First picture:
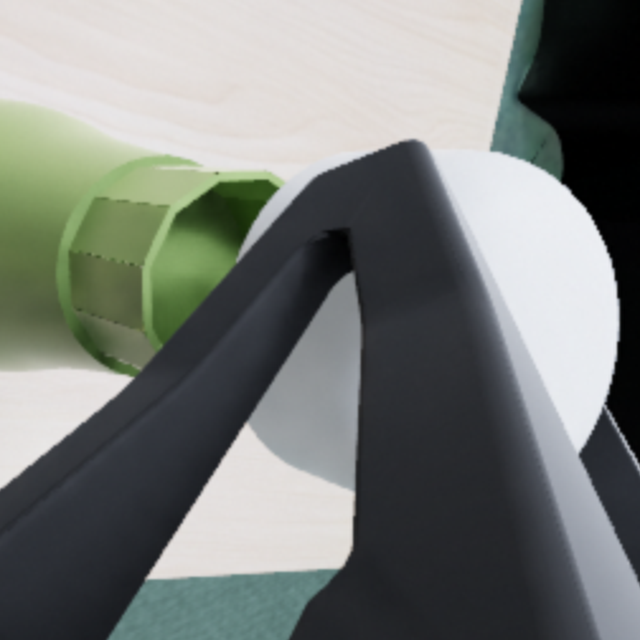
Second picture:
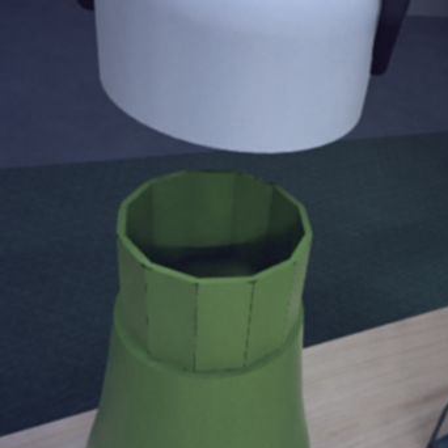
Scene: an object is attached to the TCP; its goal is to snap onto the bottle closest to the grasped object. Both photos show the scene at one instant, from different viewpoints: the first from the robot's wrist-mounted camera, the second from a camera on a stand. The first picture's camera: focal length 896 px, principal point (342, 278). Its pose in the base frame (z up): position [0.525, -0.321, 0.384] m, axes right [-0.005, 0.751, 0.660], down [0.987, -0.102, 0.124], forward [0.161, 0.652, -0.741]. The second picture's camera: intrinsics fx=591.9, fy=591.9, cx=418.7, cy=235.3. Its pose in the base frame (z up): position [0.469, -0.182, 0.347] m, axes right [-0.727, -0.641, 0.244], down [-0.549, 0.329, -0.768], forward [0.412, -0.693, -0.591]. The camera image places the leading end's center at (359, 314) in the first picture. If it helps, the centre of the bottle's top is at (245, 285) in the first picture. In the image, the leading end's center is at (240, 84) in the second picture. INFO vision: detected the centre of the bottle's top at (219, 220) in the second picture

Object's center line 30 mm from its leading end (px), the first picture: (548, 352)
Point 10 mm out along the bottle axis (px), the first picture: (283, 294)
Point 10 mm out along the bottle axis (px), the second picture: (221, 179)
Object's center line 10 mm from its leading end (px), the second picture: (243, 29)
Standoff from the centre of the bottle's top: 29.6 mm
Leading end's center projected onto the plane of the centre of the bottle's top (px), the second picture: (230, 217)
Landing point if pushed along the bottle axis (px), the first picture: (232, 285)
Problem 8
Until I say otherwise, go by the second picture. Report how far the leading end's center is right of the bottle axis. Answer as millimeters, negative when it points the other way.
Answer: 2.2
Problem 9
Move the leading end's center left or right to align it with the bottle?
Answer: Left
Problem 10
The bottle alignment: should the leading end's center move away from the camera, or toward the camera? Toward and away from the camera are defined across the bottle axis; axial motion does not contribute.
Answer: Toward
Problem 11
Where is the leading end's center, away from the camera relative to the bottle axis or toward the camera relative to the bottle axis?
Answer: Away
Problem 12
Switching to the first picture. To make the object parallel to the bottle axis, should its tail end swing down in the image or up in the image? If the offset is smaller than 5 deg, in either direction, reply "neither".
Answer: neither
